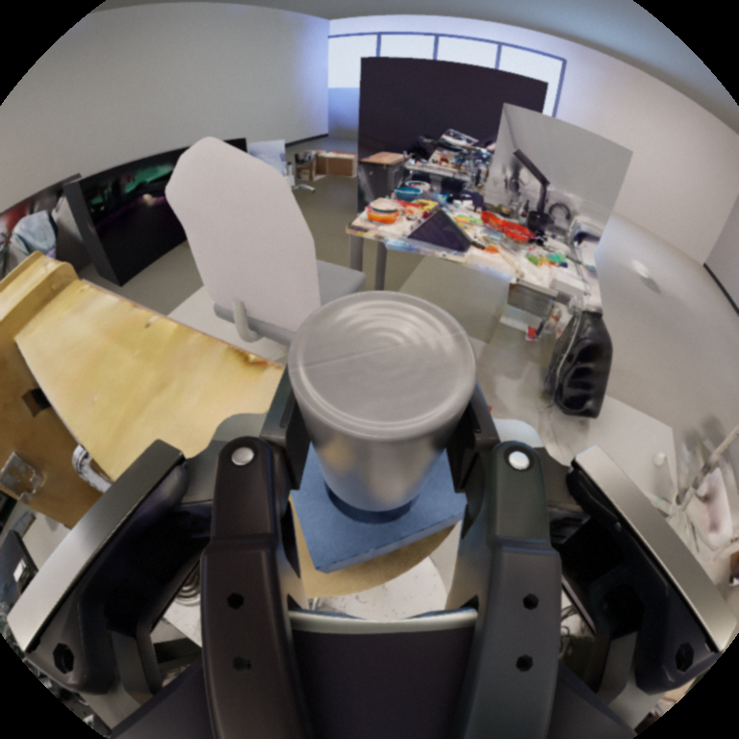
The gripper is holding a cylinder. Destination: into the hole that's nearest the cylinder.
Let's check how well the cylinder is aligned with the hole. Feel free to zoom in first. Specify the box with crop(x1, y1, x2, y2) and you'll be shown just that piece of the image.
crop(200, 240, 510, 550)
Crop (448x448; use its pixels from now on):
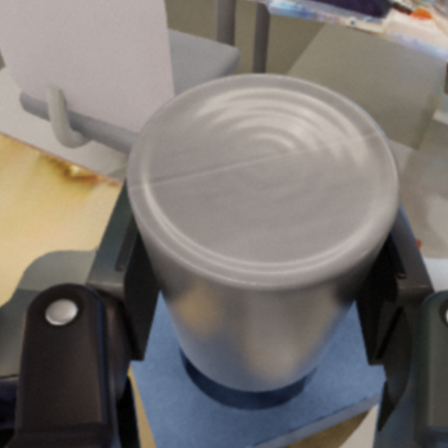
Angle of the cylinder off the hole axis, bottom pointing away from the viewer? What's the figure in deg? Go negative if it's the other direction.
2
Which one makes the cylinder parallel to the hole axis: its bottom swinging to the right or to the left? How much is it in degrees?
Left, 1°
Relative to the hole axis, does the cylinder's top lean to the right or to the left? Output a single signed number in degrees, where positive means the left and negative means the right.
1
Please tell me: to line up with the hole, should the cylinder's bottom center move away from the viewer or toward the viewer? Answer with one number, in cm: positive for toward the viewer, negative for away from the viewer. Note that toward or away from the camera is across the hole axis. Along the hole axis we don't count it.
0.01
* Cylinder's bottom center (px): (254, 313)
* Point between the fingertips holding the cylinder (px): (259, 197)
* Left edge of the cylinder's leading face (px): (174, 301)
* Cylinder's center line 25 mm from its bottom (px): (258, 271)
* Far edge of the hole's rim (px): (259, 276)
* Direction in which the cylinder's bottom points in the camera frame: [-0.02, 0.61, 0.79]
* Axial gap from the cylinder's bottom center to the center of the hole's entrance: 2.02 cm
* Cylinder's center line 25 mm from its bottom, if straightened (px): (260, 268)
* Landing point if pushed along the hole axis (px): (250, 339)
